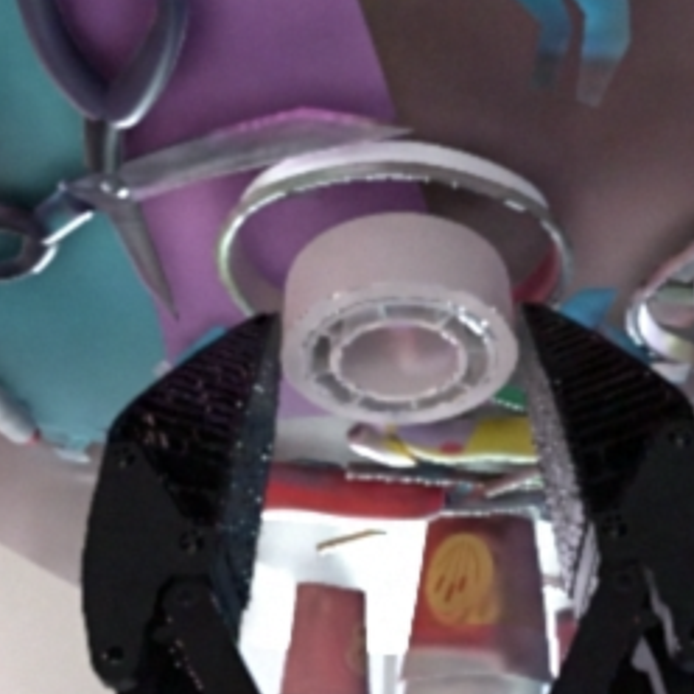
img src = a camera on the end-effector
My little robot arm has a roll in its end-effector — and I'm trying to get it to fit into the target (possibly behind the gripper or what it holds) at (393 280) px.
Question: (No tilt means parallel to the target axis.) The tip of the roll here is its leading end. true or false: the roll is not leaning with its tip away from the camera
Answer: false
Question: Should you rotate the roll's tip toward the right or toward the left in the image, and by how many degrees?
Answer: Toward the right, 3°
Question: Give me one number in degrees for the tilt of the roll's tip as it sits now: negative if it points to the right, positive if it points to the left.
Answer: +3°
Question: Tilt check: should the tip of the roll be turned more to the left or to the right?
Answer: right
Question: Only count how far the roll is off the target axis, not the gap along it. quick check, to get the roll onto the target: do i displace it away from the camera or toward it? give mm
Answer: away from the camera, 4.0 mm
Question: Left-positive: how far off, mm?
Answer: -1.1 mm
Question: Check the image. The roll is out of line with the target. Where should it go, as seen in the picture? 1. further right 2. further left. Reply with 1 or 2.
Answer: 2
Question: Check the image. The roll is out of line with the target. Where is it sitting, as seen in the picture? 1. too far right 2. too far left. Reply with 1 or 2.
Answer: 1
